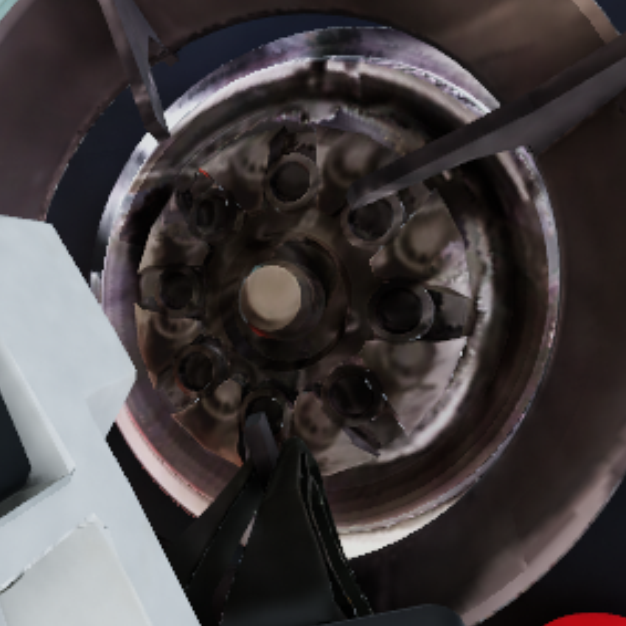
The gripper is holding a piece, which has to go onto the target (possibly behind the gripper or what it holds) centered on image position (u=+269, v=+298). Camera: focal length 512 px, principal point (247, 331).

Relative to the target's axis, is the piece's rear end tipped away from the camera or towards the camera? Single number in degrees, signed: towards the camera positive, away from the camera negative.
2
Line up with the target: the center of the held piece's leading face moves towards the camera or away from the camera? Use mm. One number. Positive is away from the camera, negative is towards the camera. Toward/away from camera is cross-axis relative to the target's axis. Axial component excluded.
-3.0
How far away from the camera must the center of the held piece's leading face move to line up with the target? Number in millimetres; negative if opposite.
-3.0
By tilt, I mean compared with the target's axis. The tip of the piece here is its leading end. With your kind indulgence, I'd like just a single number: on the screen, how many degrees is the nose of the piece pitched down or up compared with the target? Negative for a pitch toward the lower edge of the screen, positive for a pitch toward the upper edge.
-3°
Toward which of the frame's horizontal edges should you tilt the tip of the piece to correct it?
Toward the top edge
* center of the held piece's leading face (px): (255, 288)
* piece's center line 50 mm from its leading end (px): (195, 264)
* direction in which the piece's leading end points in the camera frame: [0.36, 0.06, 0.93]
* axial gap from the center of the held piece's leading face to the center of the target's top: 9.7 mm
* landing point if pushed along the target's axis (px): (264, 290)
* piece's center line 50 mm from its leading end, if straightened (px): (189, 271)
